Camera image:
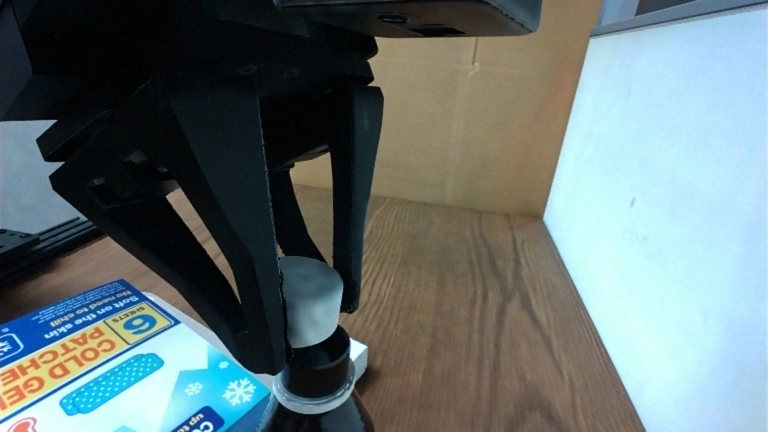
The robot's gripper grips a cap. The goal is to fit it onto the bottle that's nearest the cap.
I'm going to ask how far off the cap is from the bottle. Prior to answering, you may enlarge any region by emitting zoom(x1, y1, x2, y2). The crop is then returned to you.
zoom(210, 230, 410, 430)
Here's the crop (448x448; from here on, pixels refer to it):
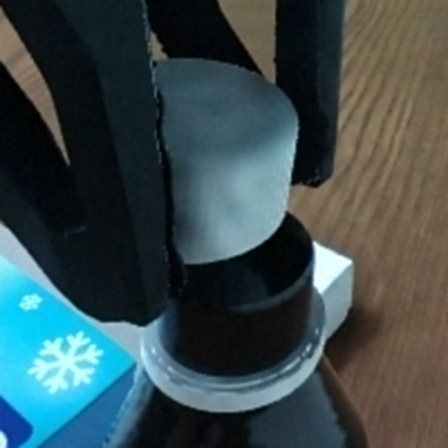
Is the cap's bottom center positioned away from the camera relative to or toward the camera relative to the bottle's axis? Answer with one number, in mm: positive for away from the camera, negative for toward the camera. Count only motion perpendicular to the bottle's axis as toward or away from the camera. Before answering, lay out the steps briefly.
Bottom at [184, 194], bottle at [235, 247]
Gap along the axis ≈ 11.9 mm
Pushed straight on, it lands at [185, 257]
Its miss has a component of 6.3 px toward the camera
Scale that way ≈ 4.47 px/mm
Offset = 6.3 / 4.47 = 1.4 mm
=> -1.4
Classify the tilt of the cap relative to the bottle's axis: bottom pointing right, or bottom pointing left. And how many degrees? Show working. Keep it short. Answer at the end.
Bottom at [184, 194]
10 mm back along its center line: [191, 137]
If it were straight, that would be at [183, 138]
The difference has a component of 7.8 px right
At about 7.12 px/mm, that's 7.8 / 7.12 = 1.1 mm
Its upper end leans asin(1.1 / 10) = 6° that way, so its bottom points left
=> 6° left
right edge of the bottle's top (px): [315, 242]
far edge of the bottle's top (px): [234, 196]
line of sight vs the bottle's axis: 49°
